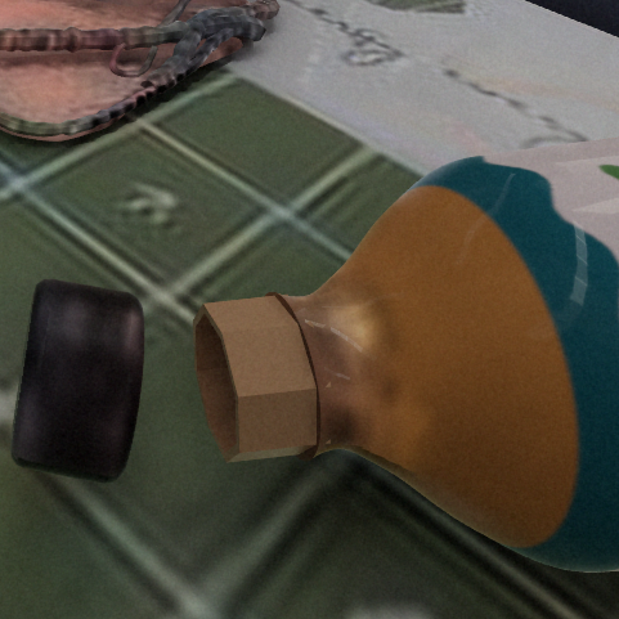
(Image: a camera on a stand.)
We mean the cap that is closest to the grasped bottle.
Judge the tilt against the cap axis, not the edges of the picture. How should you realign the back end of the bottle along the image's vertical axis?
Tilt it down
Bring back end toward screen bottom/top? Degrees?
Toward screen bottom, 16°
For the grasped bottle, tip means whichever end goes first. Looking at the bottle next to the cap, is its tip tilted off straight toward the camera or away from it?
Its tip is tilted off toward the camera.
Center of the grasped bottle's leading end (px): (213, 382)
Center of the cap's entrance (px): (128, 386)
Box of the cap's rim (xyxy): [114, 306, 143, 472]
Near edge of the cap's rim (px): (140, 389)
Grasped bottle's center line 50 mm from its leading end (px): (522, 350)
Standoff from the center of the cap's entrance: 13.2 mm
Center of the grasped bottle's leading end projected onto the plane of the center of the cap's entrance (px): (131, 366)
